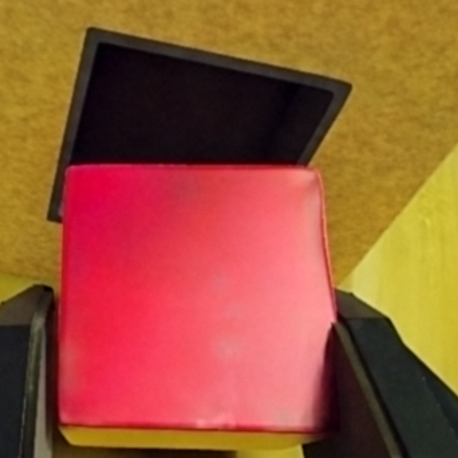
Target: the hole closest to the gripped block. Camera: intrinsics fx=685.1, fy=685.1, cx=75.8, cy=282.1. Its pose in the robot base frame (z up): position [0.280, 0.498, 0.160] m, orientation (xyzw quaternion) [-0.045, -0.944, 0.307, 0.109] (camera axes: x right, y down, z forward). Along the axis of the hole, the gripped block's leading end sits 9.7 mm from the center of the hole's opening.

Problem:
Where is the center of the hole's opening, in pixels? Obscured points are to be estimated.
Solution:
[182, 161]

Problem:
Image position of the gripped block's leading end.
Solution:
[180, 214]

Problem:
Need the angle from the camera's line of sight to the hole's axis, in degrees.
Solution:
42°

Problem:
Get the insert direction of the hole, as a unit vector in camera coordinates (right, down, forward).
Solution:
[0.08, -0.79, 0.61]

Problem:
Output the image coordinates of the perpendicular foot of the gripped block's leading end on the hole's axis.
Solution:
[183, 199]

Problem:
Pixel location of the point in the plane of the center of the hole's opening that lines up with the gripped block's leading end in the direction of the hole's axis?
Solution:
[179, 176]

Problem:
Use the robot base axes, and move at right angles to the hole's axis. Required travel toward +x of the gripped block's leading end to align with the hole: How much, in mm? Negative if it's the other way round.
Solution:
0.5

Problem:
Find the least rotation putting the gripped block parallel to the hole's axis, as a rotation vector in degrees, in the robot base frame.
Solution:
[20, -5, -6]

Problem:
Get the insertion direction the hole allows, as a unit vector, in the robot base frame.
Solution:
[-0.23, -0.97, 0.00]

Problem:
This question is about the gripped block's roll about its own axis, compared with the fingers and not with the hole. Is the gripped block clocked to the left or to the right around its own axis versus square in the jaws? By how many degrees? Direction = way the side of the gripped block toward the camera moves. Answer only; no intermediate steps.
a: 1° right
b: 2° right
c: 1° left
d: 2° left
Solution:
b

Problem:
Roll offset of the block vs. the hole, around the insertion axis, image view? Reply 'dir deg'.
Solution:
ccw 11

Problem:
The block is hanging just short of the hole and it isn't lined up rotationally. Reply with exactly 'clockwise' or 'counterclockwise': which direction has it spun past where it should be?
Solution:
counterclockwise

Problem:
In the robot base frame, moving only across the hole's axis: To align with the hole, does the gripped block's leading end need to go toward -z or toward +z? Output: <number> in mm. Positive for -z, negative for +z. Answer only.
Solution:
-3.8

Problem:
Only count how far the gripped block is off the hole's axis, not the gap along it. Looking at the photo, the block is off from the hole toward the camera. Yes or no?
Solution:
No

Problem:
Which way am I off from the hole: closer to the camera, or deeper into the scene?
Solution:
Deeper into the scene.

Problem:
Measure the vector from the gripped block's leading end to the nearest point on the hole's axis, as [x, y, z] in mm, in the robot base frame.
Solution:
[0.5, -0.1, 3.8]

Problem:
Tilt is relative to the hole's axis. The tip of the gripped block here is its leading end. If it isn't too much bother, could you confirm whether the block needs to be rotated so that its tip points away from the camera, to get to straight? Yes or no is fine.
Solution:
Yes

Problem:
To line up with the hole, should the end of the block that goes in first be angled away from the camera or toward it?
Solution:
away

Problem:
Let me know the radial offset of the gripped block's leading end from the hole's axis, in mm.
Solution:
3.8 mm
